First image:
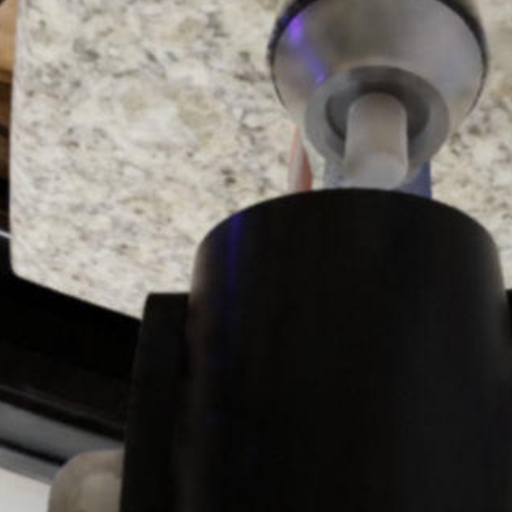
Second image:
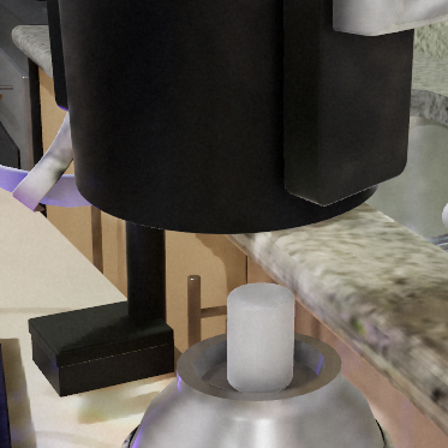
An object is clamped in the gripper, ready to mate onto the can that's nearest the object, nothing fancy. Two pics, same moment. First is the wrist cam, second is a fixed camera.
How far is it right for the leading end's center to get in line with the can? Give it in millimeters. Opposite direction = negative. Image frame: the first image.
+4.2
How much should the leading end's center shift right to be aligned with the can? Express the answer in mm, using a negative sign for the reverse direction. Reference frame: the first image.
+4.2
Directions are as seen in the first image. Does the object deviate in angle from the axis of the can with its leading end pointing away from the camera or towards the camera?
towards
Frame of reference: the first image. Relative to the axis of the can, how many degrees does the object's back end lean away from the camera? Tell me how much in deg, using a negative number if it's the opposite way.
+6
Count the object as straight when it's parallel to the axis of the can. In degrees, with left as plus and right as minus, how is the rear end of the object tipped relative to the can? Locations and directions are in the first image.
-4°
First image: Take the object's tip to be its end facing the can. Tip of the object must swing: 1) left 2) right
2
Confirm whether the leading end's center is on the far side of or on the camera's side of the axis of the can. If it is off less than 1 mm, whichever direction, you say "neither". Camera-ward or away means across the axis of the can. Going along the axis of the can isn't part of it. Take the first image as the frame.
far side
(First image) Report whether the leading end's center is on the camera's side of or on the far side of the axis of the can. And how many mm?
far side, 3.0 mm
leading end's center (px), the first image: (347, 279)
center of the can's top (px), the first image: (375, 173)
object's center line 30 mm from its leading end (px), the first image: (350, 454)
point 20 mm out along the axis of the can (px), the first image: (373, 259)
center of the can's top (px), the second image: (261, 292)
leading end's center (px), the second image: (233, 171)
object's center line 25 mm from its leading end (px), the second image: (230, 30)
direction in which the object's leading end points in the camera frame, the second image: [-0.08, 0.91, 0.41]
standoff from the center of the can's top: 22.2 mm
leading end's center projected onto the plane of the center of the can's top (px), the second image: (232, 290)
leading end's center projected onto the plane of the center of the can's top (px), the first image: (353, 183)
